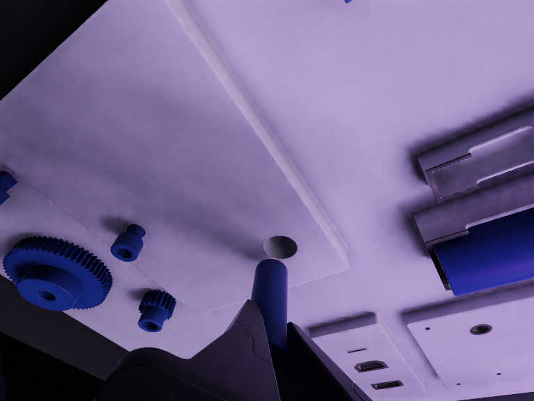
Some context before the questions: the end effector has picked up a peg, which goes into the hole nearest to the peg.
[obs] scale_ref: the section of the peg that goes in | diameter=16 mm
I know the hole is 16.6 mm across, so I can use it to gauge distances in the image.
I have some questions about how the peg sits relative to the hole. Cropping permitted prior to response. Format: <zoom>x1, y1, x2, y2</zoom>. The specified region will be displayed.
<zoom>120, 191, 330, 401</zoom>
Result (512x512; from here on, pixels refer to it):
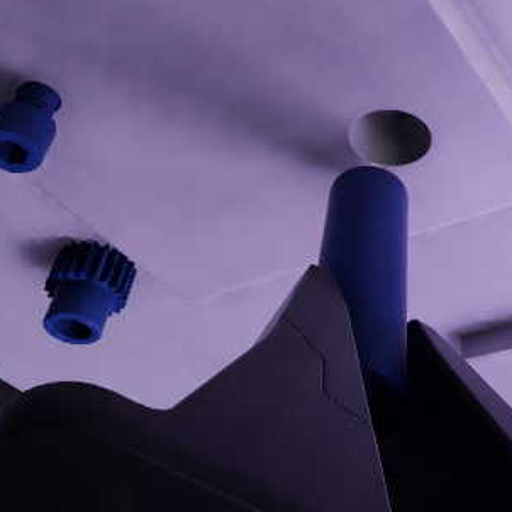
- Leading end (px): (368, 197)
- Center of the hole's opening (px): (390, 139)
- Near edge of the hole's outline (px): (392, 110)
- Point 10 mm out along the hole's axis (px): (387, 177)
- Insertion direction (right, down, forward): [0.08, -0.63, 0.77]
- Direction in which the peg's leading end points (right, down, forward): [0.07, -0.41, 0.91]
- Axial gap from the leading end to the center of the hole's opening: 10.2 mm
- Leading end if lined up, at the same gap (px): (387, 178)
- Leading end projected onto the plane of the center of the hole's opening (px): (372, 158)
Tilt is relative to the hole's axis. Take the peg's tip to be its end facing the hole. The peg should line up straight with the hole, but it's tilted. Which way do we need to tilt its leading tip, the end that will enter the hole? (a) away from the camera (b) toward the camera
b
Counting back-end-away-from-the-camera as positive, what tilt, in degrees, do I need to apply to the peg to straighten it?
15 degrees
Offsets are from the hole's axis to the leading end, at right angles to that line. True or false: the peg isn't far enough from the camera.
False
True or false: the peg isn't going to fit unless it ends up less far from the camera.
True
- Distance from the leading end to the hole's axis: 7.4 mm
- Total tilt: 15°
